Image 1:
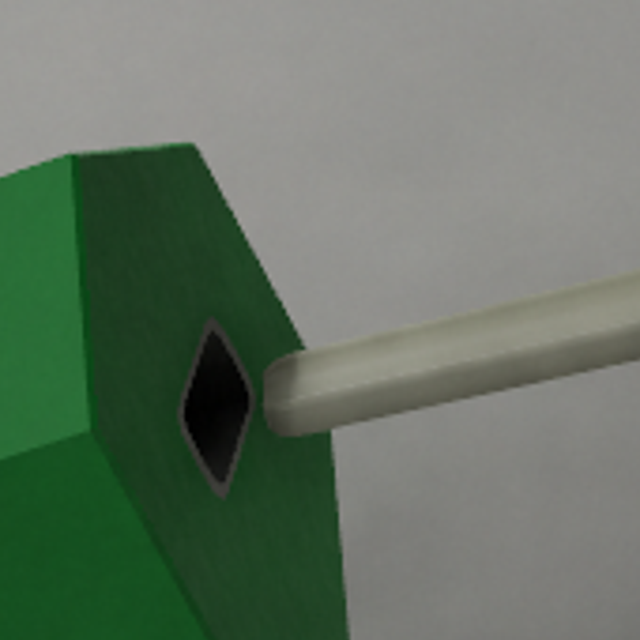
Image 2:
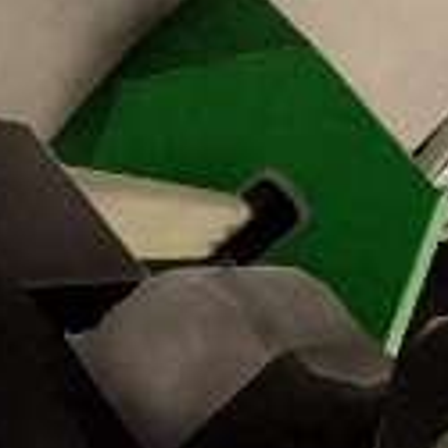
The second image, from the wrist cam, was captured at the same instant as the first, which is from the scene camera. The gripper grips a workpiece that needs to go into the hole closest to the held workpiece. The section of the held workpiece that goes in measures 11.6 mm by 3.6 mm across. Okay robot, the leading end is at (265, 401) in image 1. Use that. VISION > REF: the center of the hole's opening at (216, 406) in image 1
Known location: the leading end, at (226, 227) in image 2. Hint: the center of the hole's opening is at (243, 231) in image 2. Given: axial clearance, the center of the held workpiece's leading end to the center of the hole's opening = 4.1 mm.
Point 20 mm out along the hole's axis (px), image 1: (417, 341)
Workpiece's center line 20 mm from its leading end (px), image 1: (483, 349)
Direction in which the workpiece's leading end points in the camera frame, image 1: [-0.96, 0.23, 0.16]
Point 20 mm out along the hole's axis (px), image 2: (206, 230)
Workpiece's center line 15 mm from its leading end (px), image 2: (168, 223)
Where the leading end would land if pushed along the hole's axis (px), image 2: (233, 227)
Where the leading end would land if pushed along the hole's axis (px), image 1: (225, 414)

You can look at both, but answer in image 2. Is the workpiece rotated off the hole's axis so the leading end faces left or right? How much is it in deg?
Right, 15°

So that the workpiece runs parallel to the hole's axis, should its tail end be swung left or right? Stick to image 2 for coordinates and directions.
Right

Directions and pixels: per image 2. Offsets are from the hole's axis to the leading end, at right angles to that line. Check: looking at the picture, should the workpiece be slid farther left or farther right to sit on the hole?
Farther right

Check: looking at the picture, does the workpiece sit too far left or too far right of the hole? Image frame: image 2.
Too far left

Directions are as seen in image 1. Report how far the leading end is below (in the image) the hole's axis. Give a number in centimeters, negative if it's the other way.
0.09

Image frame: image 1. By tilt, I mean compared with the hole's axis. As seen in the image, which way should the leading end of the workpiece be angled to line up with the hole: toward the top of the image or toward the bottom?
bottom

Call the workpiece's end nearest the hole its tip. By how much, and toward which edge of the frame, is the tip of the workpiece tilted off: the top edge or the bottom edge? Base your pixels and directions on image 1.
5° toward the top edge
